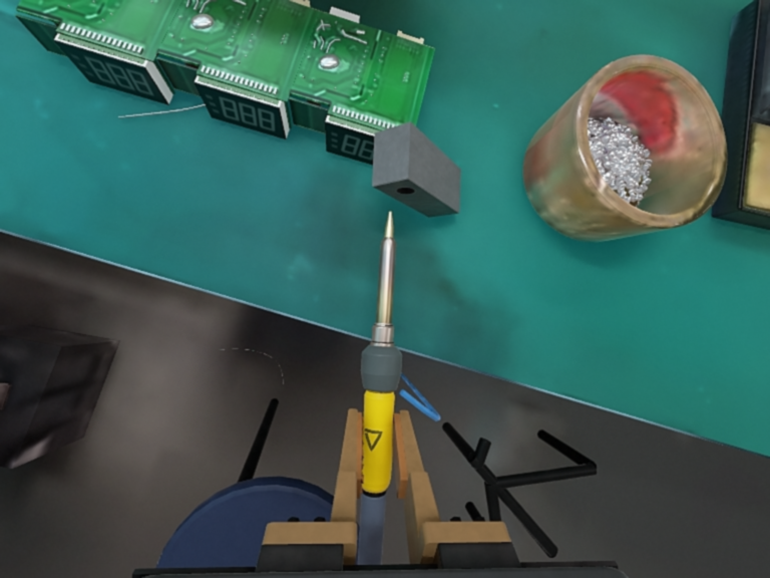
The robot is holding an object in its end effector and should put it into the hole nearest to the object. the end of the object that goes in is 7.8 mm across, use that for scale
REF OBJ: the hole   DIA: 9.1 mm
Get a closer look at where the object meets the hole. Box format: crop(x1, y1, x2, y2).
crop(350, 140, 460, 250)
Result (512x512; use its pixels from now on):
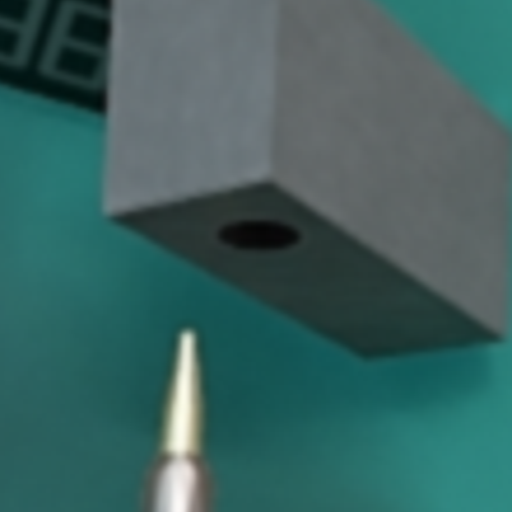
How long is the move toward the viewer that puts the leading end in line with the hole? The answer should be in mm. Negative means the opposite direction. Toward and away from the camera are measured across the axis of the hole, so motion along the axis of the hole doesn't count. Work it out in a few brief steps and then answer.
Leading end at [187, 330], hole at [258, 235]
Gap along the axis ≈ 10.5 mm
Pushed straight in, it lands at [192, 234]
Its miss has a component of 1.1 px away from the viewer
Scale that way ≈ 3.33 px/mm
Offset = 1.1 / 3.33 = 0.3 mm
Answer: 0.3
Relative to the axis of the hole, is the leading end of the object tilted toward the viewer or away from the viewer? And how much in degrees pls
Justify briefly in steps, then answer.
Leading end at [187, 330]
10 mm back along its center line: [182, 422]
If it were straight, that would be at [183, 422]
The difference has a component of 0.1 px toward the viewer
At about 2.27 px/mm, that's 0.1 / 2.27 = 0.0 mm
Its back end leans asin(0.0 / 10) = 0° that way
Answer: 0°
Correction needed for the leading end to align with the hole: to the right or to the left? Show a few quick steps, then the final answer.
Leading end at [187, 330], hole at [258, 235]
Gap along the axis ≈ 10.5 mm
Pushed straight in, it lands at [192, 234]
Its miss has a component of 66.7 px to the left
Scale that way ≈ 9.26 px/mm
Offset = 66.7 / 9.26 = 7.2 mm
Answer: Right
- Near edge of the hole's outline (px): [260, 220]
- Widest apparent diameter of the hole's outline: 84 px
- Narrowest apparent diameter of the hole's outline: 30 px
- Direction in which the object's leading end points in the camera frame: [0.06, -1.00, 0.07]
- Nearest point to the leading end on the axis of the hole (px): [254, 331]
